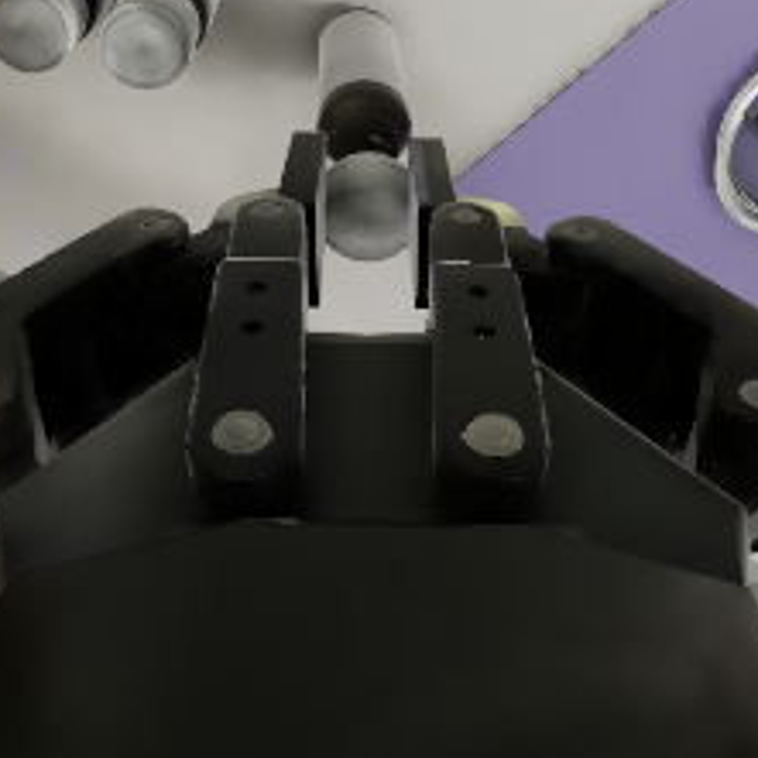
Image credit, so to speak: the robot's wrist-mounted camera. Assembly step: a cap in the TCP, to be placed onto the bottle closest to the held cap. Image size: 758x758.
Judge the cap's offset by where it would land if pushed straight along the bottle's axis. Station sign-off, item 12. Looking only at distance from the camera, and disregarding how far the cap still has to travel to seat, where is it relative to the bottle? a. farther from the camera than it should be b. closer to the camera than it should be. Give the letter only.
a
